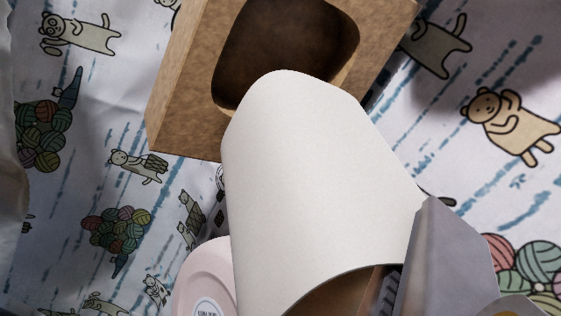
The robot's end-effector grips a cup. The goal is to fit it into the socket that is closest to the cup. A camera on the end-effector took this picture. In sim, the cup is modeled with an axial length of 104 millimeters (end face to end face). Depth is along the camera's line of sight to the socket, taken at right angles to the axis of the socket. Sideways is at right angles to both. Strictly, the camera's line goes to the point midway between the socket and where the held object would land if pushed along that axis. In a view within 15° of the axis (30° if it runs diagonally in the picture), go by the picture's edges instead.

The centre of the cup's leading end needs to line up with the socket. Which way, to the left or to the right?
Right

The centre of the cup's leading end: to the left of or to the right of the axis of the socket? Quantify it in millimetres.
Left, 18 mm

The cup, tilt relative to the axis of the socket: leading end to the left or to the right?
Right

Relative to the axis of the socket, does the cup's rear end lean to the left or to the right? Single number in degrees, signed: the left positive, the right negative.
+8

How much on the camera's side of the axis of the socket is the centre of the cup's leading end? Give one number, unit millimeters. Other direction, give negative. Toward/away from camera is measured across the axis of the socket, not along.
-26

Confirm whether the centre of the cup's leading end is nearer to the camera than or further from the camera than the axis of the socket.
Further
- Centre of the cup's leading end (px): (290, 130)
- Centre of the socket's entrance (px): (288, 67)
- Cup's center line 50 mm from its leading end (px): (316, 201)
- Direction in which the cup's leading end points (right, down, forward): [-0.21, -0.66, 0.72]
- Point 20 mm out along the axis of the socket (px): (304, 87)
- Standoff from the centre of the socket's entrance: 8 mm
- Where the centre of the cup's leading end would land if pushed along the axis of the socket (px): (284, 122)
